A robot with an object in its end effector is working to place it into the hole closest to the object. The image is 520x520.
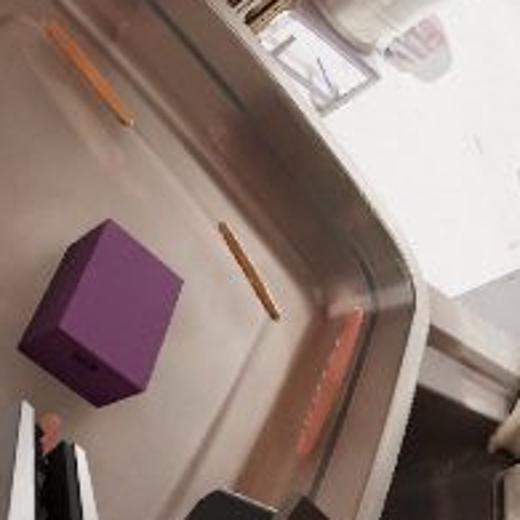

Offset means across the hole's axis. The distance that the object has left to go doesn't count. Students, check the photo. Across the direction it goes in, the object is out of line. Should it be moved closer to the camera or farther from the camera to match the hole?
Farther
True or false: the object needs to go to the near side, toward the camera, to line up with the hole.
False
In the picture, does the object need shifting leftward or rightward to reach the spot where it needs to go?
It needs shifting rightward.
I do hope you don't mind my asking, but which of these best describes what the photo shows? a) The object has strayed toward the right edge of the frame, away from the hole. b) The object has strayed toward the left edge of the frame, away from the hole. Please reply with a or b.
b
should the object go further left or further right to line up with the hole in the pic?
further right
